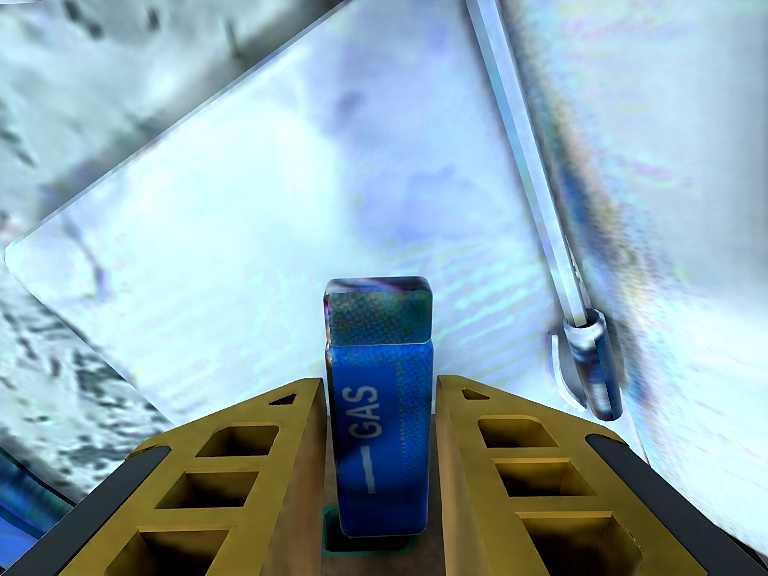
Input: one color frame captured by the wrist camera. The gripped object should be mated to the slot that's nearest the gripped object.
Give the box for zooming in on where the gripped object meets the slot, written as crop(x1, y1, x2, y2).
crop(160, 116, 620, 576)
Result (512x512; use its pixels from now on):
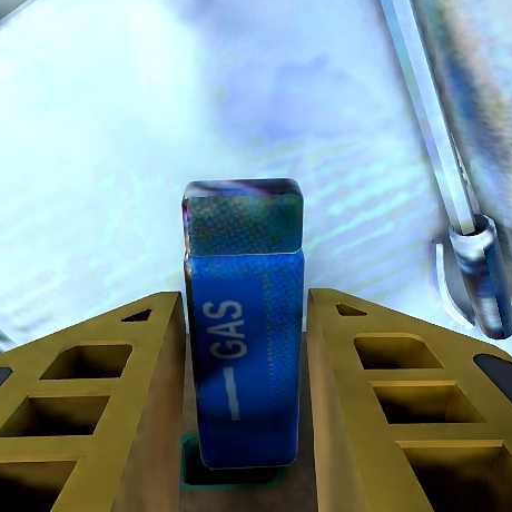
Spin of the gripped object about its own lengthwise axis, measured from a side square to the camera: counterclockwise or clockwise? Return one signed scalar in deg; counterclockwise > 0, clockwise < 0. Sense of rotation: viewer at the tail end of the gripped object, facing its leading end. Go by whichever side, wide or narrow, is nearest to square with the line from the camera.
+1
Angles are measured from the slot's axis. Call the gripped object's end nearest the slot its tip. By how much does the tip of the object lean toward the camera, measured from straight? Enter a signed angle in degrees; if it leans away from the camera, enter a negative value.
6°
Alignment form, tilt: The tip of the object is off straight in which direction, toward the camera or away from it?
The tip is off straight by 6° toward the camera.
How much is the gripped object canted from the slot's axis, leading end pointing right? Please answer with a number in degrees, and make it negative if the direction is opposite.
+1
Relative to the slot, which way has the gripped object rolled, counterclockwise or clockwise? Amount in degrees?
Counterclockwise, 1°
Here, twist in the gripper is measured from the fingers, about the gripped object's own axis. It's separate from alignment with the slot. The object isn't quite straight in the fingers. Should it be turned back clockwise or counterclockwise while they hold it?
It should be turned back clockwise, 2 degrees.
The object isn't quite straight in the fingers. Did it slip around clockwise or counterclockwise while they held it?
It slipped around counterclockwise, 2 degrees.
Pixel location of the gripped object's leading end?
(248, 452)
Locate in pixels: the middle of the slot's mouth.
(228, 459)
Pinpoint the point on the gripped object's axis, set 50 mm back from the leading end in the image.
(244, 269)
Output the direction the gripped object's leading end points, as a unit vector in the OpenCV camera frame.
[0.02, 0.91, 0.41]
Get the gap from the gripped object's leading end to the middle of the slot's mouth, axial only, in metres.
0.0028 m
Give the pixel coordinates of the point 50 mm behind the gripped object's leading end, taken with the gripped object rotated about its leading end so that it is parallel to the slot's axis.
(249, 286)
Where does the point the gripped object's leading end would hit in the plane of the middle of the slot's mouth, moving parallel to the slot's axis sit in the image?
(248, 459)
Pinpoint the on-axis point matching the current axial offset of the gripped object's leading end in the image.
(228, 452)
